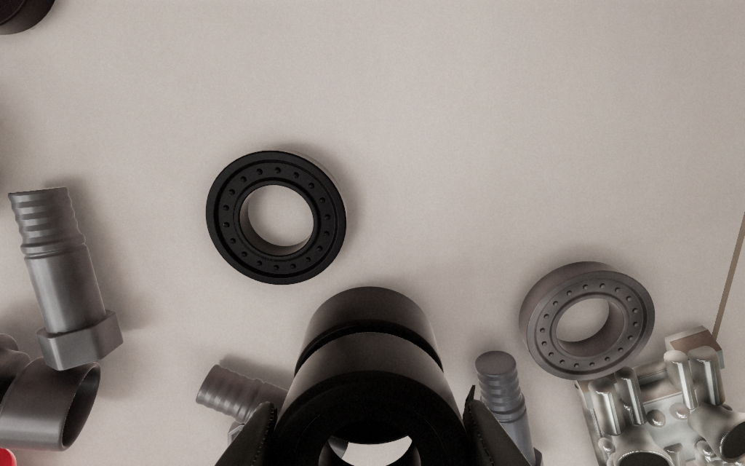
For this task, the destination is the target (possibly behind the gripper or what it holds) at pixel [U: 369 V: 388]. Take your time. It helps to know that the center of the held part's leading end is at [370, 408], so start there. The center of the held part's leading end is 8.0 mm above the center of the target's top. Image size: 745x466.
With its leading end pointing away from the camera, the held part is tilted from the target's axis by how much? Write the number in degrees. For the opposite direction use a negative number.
+11
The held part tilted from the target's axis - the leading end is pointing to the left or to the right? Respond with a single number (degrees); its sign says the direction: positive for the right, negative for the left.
0
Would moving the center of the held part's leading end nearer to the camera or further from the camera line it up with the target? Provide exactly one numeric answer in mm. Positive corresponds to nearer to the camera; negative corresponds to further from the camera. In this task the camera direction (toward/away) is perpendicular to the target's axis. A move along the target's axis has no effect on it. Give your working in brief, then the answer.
Leading end at [370, 408], target at [369, 388]
Gap along the axis ≈ 8.0 mm
Pushed straight on, it lands at [370, 387]
Its miss has a component of 0.3 px nearer to the camera
Scale that way ≈ 2.77 px/mm
Offset = 0.3 / 2.77 = 0.1 mm
Answer: -0.1
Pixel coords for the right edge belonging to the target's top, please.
[445, 388]
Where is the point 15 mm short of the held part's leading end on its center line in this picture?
[369, 446]
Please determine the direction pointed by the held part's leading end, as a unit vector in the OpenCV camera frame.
[0.00, -0.14, 0.99]
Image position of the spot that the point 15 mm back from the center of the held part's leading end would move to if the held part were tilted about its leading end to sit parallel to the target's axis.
[370, 456]
